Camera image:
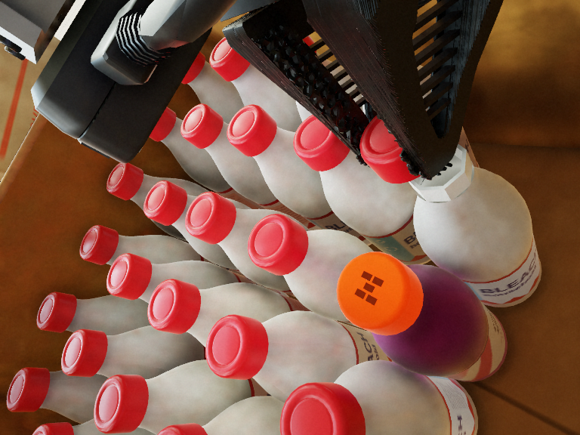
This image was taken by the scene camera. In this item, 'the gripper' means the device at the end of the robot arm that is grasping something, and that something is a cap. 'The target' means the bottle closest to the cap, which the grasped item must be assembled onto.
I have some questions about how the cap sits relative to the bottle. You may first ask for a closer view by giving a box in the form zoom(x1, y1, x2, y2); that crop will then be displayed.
zoom(330, 90, 480, 240)
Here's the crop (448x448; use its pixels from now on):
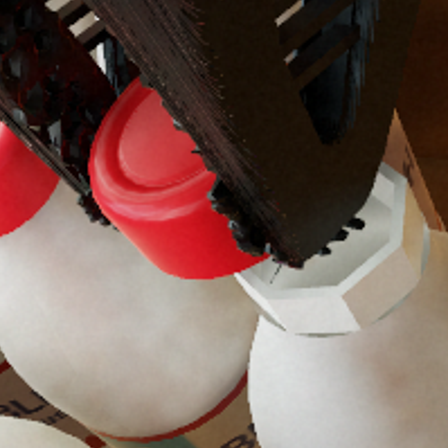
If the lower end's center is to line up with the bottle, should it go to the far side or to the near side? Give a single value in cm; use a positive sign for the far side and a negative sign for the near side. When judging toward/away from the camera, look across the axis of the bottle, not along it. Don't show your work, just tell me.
-0.95
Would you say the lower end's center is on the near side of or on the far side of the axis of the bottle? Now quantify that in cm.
far side, 0.95 cm
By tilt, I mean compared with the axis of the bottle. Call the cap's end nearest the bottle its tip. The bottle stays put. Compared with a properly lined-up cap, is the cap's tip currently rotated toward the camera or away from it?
The tip is rotated 8.3° toward the camera.
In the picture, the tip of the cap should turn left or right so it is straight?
left
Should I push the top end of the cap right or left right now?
Right
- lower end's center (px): [231, 185]
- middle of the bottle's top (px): [311, 220]
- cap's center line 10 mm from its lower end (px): [195, 143]
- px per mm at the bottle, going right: 8.3
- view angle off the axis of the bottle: 33.3°
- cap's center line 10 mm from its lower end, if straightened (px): [205, 146]
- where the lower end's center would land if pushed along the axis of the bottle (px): [238, 196]
